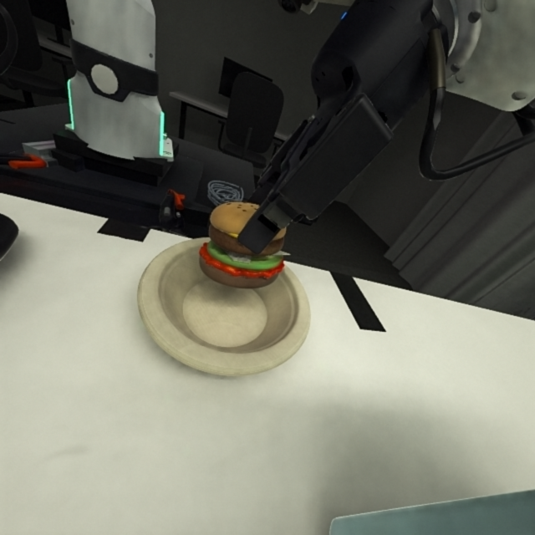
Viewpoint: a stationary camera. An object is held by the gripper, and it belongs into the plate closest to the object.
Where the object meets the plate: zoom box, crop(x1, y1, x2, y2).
crop(120, 180, 390, 450)
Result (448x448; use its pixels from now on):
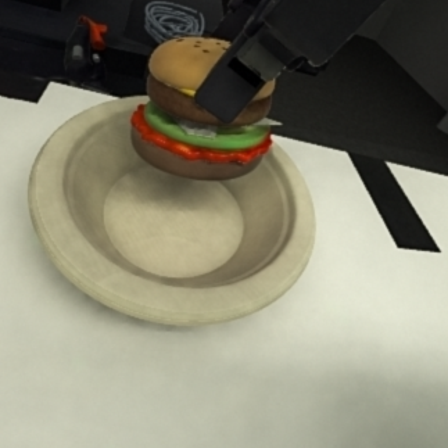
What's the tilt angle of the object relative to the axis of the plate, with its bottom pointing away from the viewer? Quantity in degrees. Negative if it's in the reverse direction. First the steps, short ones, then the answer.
If it were straight, the object would be seen about 51° from end-on
It's seen about 64° from end-on
Its back end leans 64 - 51 = 13° away from the viewer, so its bottom points toward the viewer
So: -13
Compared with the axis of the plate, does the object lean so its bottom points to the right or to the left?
right
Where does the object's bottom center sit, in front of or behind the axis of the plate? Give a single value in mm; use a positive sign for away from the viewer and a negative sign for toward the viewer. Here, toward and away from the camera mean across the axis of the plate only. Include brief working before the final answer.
Bottom at x=197, y=150, plate at x=191, y=178
Gap along the axis ≈ 9.8 mm
Pushed straight in, it lands at x=193, y=162
Its miss has a component of 15.6 px away from the viewer
Scale that way ≈ 1.15 px/mm
Offset = 15.6 / 1.15 = 13.6 mm
So: 13.6
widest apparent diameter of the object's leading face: 124 px
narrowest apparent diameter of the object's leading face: 55 px
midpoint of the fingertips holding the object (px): x=200, y=95
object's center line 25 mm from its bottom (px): x=204, y=110
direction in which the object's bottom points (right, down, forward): [-0.19, 0.89, 0.41]
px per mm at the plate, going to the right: 1.8
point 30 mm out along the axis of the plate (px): x=205, y=138
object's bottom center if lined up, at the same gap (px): x=195, y=166
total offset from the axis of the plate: 13.7 mm
